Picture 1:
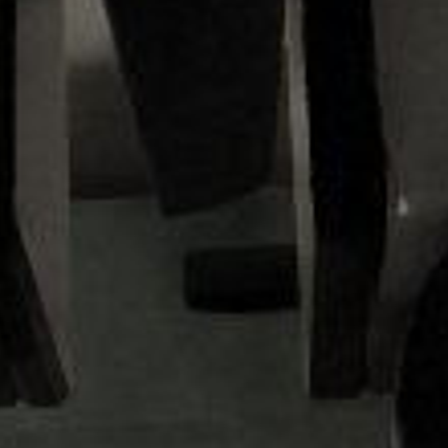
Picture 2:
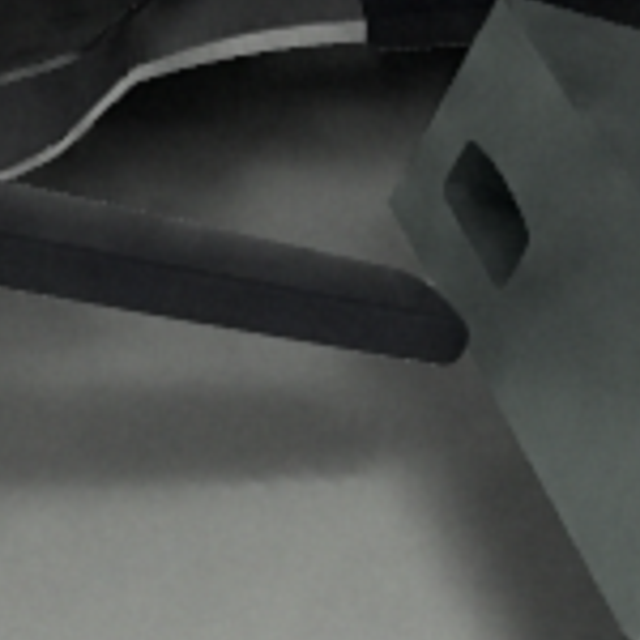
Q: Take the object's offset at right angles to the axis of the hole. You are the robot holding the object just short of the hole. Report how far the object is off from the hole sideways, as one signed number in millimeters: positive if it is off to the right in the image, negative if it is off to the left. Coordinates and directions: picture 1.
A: -3.1 mm
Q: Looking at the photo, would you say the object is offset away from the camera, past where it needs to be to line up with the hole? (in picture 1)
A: Yes
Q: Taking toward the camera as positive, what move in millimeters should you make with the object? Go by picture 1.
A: 7.0 mm
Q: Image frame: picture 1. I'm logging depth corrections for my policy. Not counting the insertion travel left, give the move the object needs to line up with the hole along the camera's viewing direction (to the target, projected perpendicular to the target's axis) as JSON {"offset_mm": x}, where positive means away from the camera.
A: {"offset_mm": -7.0}
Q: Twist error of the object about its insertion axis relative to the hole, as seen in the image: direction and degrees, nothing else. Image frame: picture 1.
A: counterclockwise 14.4°
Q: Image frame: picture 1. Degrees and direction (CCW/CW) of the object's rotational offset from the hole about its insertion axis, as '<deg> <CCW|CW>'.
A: 14.4 CCW
